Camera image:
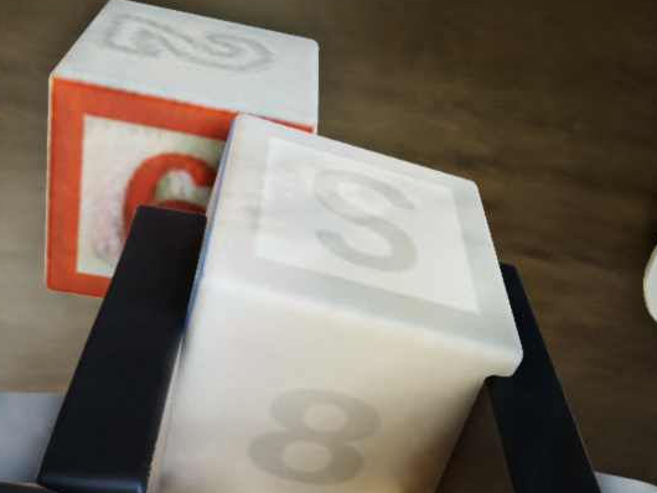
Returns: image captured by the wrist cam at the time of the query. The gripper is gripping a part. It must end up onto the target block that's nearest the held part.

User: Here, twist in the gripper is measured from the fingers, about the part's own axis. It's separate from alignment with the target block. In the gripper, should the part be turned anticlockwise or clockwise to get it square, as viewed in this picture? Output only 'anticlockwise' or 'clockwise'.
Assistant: anticlockwise

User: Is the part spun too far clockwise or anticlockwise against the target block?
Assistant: clockwise

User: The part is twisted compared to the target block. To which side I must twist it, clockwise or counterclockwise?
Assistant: Counterclockwise

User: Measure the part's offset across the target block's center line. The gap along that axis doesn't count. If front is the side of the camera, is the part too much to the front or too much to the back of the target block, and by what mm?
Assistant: Too much to the back, 1.0 mm.

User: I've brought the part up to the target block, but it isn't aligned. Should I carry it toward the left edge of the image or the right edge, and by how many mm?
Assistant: The left edge, 18.0 mm

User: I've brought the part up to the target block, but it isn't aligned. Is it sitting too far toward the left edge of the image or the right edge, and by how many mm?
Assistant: The right edge, 18.0 mm

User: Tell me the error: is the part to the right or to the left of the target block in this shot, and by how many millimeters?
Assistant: To the right, 18.0 millimeters
